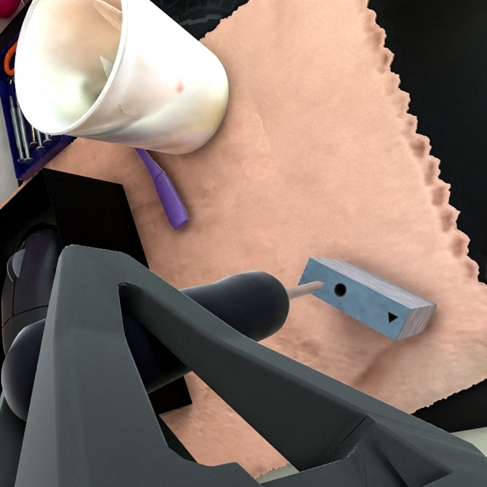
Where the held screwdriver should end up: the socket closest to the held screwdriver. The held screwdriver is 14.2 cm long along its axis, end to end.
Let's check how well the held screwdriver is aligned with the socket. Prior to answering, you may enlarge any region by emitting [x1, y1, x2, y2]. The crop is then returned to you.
[270, 220, 370, 320]
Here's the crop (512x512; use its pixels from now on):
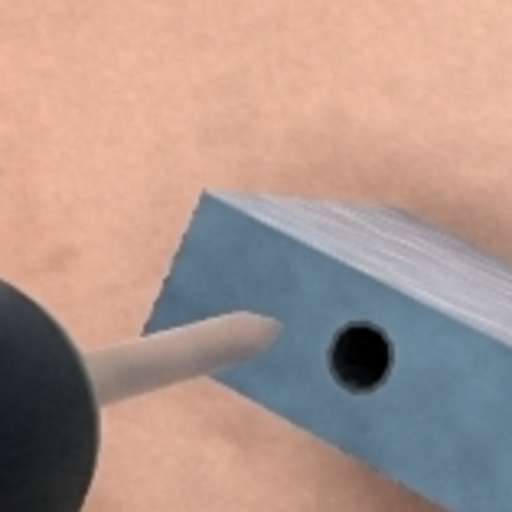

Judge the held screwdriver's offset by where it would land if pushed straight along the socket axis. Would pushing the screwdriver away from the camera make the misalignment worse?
Yes

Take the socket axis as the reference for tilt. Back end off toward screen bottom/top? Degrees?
Toward screen bottom, 6°

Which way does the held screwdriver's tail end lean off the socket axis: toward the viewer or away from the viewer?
Toward

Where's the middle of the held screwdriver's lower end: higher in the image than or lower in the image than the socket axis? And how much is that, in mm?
2.7 mm higher

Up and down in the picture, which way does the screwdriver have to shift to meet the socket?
Down
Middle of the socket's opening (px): (360, 357)
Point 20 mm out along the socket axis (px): (260, 361)
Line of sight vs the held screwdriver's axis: 21°
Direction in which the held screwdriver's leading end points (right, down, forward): [0.49, -0.04, 0.87]
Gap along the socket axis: 13.5 mm
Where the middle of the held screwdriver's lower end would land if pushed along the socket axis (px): (342, 325)
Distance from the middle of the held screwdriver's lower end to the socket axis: 3.1 mm
